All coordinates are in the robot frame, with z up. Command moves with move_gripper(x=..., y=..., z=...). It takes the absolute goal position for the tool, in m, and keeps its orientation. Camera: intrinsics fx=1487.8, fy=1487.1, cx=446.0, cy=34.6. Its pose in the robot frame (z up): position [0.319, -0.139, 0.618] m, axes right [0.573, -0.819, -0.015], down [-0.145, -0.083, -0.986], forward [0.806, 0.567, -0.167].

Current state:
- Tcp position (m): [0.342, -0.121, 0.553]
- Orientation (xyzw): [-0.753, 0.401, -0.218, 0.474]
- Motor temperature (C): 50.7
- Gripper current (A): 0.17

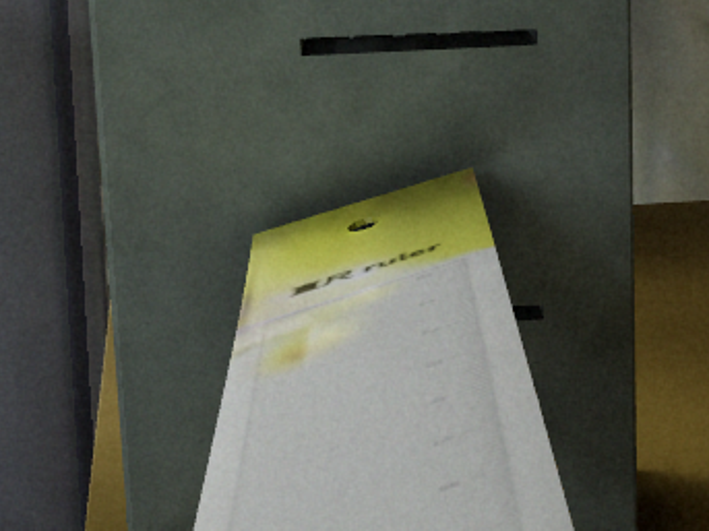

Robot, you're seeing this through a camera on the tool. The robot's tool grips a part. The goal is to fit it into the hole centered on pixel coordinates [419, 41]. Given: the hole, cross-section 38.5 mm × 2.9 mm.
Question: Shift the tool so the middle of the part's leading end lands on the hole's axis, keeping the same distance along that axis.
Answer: move_gripper(x=0.348, y=-0.129, z=0.579)
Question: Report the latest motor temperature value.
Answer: 50.7 C
